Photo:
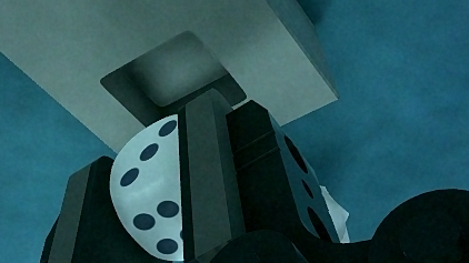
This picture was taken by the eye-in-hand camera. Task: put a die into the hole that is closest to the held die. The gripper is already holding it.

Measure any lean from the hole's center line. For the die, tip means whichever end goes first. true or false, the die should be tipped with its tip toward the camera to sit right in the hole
true
